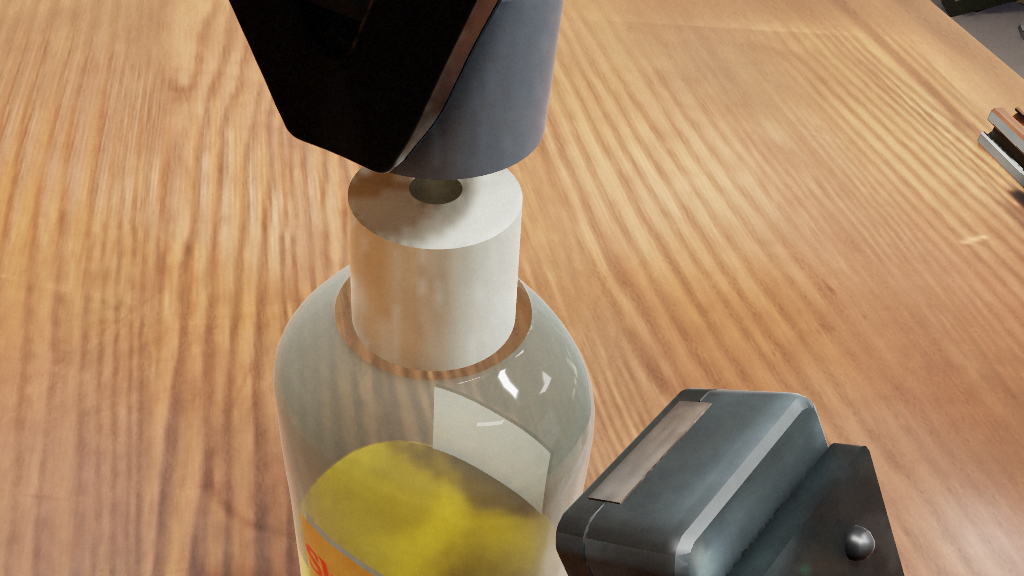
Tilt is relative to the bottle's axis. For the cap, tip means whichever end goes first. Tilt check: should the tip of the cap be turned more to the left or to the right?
right

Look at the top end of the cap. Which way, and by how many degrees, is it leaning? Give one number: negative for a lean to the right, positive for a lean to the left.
-2.7°

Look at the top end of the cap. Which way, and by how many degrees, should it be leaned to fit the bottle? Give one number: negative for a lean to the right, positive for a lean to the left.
+2.7°

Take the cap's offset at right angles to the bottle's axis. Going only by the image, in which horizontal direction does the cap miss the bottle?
Leftward
